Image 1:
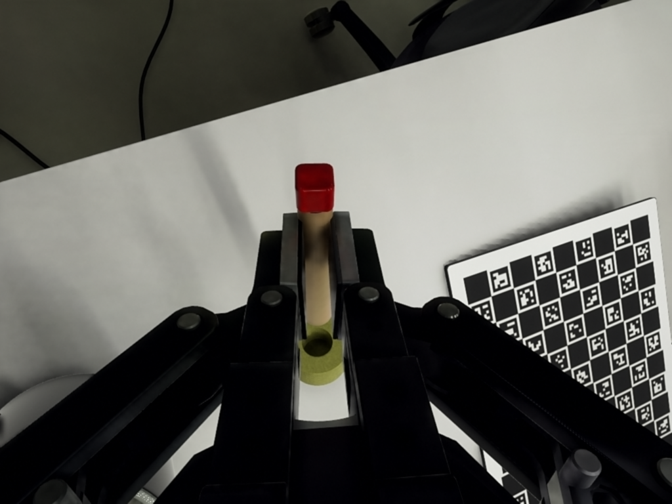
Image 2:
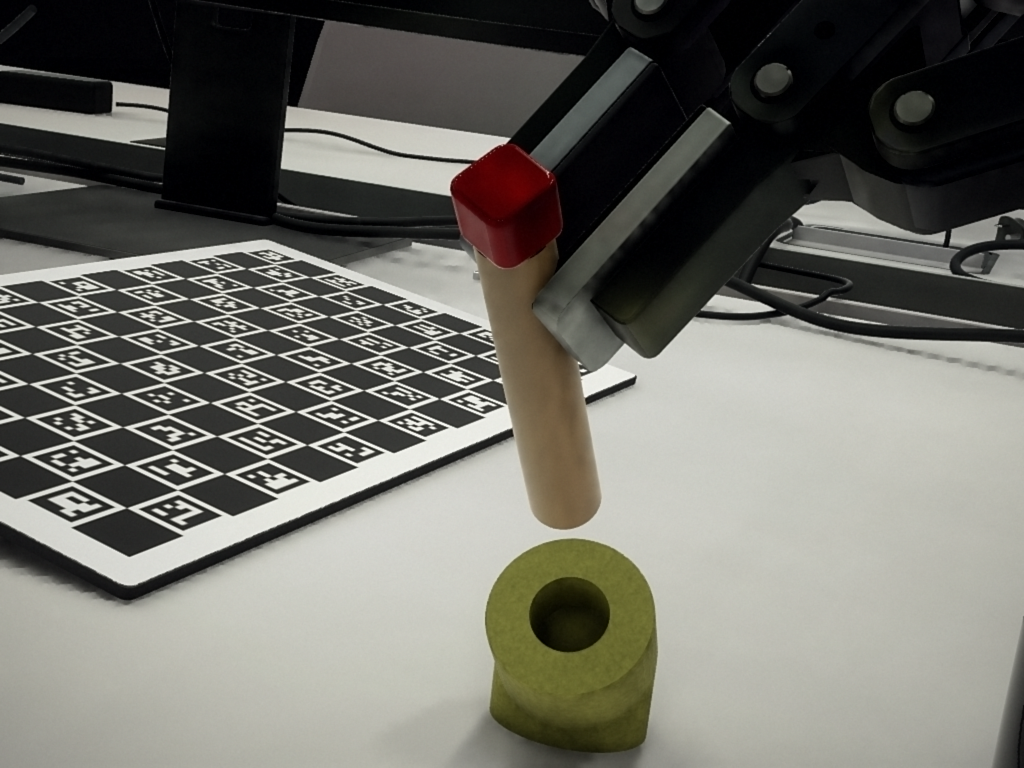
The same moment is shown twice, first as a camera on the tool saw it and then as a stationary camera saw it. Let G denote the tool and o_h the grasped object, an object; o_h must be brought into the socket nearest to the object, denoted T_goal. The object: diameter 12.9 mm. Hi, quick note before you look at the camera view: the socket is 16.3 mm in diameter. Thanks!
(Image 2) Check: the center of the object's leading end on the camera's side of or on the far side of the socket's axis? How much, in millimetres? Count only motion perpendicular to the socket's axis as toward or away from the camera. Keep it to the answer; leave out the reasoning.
far side, 3 mm
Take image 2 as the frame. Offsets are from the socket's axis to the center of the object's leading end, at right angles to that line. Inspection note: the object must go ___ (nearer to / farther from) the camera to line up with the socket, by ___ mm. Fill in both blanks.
Nearer to, 3 mm
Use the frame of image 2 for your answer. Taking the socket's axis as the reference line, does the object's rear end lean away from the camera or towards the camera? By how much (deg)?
0°
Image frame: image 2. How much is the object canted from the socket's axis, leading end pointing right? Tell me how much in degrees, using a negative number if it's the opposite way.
1
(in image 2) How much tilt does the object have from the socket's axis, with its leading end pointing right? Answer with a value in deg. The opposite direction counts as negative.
1
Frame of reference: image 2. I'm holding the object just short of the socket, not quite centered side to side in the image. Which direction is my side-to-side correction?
Leftward.
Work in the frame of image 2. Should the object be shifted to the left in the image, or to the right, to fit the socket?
It should be shifted to the left.
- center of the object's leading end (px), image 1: (317, 312)
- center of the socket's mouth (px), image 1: (317, 342)
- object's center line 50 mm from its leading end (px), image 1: (315, 246)
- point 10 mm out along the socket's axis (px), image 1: (316, 334)
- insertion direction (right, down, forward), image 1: [-0.01, 0.57, 0.82]
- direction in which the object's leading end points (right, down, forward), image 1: [-0.03, 0.57, 0.82]
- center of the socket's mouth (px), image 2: (569, 614)
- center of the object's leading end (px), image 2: (565, 497)
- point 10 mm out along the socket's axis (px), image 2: (565, 593)
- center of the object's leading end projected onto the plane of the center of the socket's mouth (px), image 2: (582, 597)
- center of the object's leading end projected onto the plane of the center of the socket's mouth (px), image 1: (319, 349)
